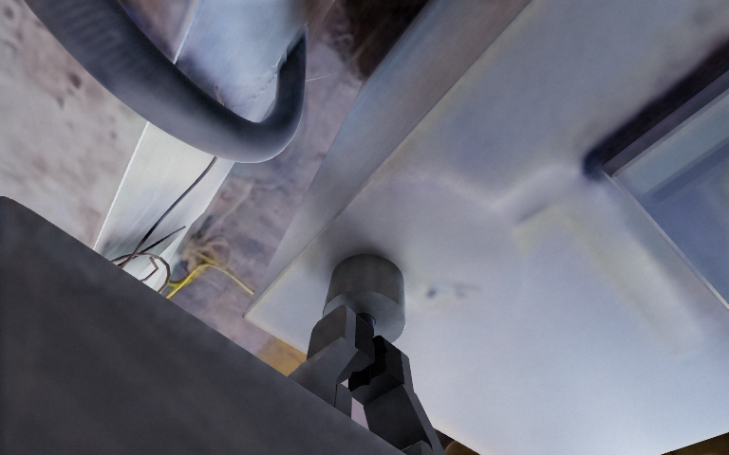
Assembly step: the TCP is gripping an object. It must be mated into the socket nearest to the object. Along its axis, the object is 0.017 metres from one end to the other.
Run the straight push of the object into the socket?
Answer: No. Move the object 2 mm to the far side. Then guide it straight in.
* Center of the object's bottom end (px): x=364, y=321
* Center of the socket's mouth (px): x=363, y=321
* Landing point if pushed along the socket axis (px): x=364, y=318
